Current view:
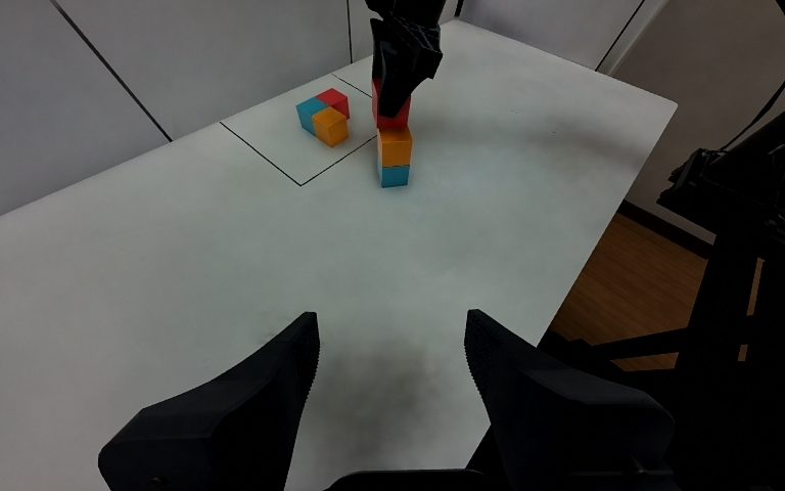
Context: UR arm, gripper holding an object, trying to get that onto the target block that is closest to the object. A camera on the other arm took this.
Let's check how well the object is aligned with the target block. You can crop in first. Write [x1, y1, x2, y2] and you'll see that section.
[330, 70, 440, 180]
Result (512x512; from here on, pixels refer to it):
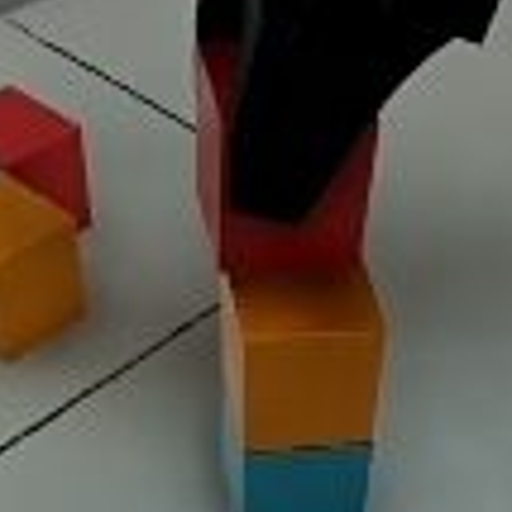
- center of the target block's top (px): (302, 287)
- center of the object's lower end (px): (275, 229)
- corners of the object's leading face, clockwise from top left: (195, 191), (329, 188), (359, 268), (217, 273)
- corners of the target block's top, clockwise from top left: (219, 248), (357, 238), (388, 328), (242, 340)
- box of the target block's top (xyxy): [219, 238, 388, 340]
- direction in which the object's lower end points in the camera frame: [-0.09, 0.52, 0.85]
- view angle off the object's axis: 59°
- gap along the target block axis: 3.6 mm
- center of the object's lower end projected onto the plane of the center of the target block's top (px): (275, 241)

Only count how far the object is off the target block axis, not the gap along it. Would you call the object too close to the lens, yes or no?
No

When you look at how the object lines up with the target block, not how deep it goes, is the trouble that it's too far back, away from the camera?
Yes

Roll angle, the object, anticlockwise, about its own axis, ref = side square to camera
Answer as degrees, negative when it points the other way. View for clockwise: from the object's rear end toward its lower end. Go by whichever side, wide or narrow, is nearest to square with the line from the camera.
13
